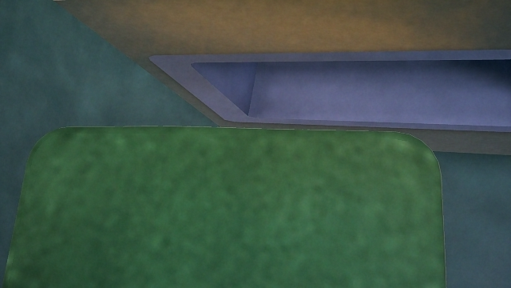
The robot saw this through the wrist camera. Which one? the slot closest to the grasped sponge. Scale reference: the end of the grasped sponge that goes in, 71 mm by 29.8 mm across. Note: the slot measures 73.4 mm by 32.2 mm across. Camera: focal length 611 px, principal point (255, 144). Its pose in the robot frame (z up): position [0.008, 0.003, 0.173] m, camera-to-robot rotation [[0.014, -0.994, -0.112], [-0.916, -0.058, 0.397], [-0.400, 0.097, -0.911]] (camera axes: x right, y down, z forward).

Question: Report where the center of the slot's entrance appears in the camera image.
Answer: (384, 95)
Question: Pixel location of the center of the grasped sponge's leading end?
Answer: (241, 148)
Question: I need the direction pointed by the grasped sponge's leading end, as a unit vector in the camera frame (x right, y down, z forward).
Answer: [0.08, -0.96, 0.28]
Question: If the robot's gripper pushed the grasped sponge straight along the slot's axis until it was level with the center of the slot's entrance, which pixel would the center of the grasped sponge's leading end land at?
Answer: (256, 69)
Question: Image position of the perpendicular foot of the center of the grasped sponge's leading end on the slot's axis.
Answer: (374, 174)
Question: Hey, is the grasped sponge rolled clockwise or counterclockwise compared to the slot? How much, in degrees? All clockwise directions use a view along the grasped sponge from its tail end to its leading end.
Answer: Clockwise, 14 degrees
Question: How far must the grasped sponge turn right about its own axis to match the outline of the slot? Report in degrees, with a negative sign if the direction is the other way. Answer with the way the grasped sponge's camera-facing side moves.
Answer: -14
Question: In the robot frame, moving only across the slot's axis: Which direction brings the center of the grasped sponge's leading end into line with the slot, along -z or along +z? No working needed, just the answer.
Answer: -z
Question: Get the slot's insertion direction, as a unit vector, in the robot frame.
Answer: [0.92, 0.00, -0.40]
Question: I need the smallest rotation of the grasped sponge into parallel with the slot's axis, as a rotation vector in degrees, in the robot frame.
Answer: [-2, 1, -5]
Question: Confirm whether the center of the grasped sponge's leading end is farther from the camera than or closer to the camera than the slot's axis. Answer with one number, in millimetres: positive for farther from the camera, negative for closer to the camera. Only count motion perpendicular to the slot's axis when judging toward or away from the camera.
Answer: -3.6
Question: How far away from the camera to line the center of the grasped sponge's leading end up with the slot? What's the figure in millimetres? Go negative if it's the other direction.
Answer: 3.6
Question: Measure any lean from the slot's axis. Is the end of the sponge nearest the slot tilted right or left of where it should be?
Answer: left
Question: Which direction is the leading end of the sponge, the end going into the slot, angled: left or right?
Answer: left
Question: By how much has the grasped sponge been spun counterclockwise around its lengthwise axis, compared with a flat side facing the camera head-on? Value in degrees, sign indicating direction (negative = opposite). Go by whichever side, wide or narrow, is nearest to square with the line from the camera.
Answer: 12
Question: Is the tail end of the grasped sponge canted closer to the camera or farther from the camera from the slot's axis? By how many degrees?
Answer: Closer, 1 degree
